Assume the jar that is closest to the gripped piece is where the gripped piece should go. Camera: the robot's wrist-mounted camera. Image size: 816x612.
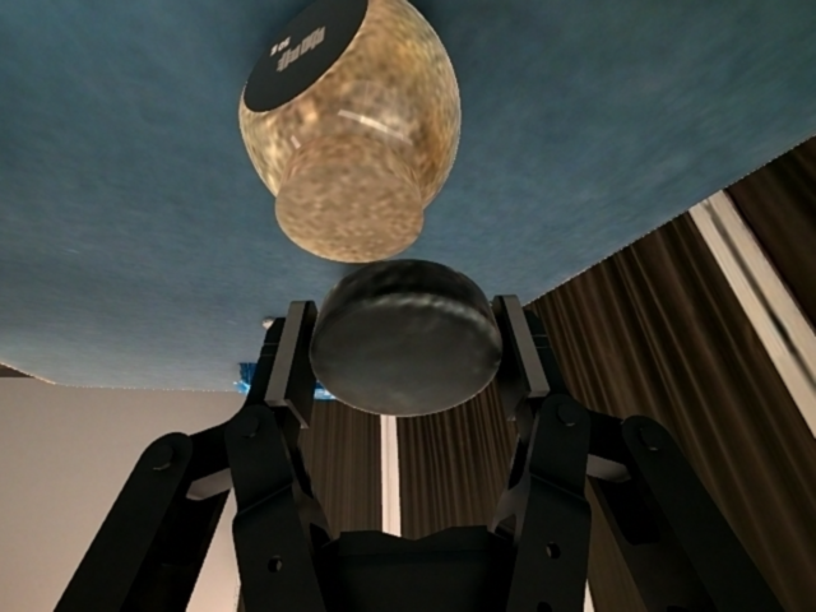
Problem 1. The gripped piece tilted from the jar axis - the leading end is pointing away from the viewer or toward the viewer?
away
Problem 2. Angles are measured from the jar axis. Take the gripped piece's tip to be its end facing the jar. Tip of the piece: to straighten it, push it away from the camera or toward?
Toward
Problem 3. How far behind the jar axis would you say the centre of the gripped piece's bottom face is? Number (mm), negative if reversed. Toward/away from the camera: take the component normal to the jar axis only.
15.7
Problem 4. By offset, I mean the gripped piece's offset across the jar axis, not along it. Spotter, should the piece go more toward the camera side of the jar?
Yes
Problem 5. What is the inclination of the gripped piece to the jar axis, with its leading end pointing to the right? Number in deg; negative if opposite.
2
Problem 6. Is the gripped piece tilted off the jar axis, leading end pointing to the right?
yes
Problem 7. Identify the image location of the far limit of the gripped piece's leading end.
(400, 383)
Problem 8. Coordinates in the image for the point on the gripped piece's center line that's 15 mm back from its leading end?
(406, 363)
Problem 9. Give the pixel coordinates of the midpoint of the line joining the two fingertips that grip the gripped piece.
(404, 315)
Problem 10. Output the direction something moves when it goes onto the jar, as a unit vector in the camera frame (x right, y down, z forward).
[-0.05, -0.90, 0.43]
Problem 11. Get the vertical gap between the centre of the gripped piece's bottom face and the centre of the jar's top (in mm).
38.4 mm
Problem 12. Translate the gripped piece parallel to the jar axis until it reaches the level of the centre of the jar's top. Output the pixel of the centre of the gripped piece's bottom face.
(401, 247)
